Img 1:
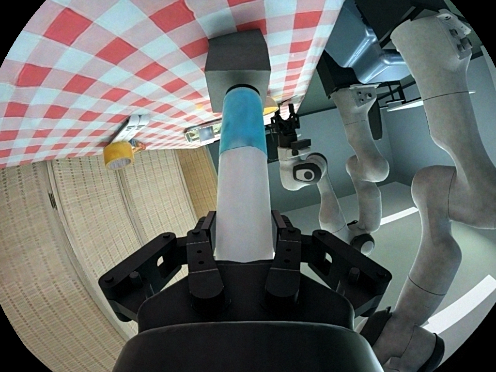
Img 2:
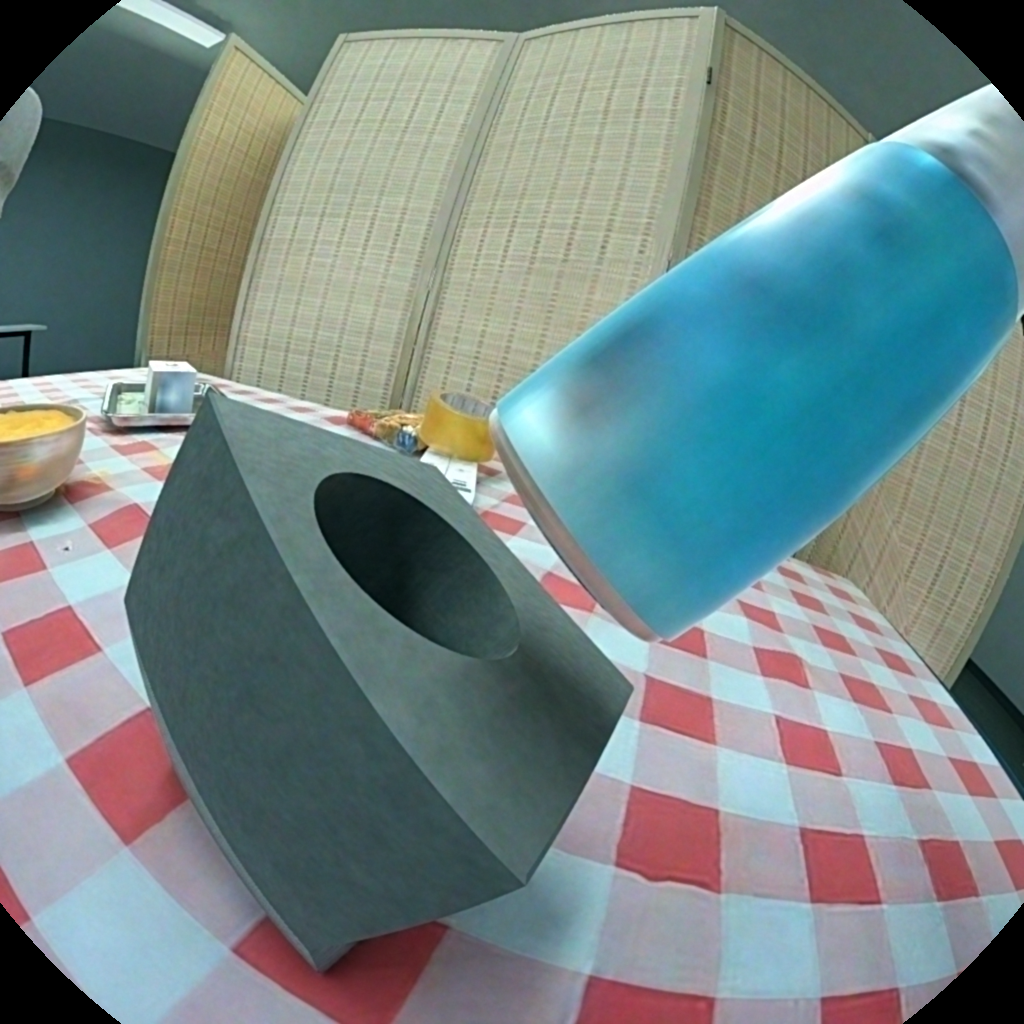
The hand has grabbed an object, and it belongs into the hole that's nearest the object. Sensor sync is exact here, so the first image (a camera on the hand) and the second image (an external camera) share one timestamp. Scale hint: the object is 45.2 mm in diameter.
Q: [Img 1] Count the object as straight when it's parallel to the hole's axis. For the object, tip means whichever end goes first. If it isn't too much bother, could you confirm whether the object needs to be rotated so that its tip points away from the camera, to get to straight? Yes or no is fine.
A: No

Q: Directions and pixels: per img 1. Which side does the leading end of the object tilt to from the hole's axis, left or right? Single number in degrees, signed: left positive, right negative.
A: 0

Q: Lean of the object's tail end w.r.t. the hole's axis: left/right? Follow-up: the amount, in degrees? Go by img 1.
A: 0°

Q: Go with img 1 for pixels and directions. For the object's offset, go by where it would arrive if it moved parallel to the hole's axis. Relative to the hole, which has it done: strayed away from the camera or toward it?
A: toward

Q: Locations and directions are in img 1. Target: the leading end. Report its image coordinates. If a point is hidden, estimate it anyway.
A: (242, 100)

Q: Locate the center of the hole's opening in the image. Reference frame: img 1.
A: (242, 95)

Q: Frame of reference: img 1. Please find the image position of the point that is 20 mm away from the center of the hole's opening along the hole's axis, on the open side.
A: (242, 107)

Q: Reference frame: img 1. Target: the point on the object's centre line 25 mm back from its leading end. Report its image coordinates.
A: (242, 114)

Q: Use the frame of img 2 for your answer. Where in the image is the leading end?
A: (571, 529)

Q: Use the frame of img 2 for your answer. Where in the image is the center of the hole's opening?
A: (425, 556)

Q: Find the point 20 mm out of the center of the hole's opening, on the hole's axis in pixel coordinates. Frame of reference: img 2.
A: (498, 474)

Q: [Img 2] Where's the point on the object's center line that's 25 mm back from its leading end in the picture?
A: (699, 434)

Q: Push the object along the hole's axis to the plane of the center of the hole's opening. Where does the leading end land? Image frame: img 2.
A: (479, 622)

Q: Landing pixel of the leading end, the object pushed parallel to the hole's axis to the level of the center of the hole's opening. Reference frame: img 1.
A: (242, 87)
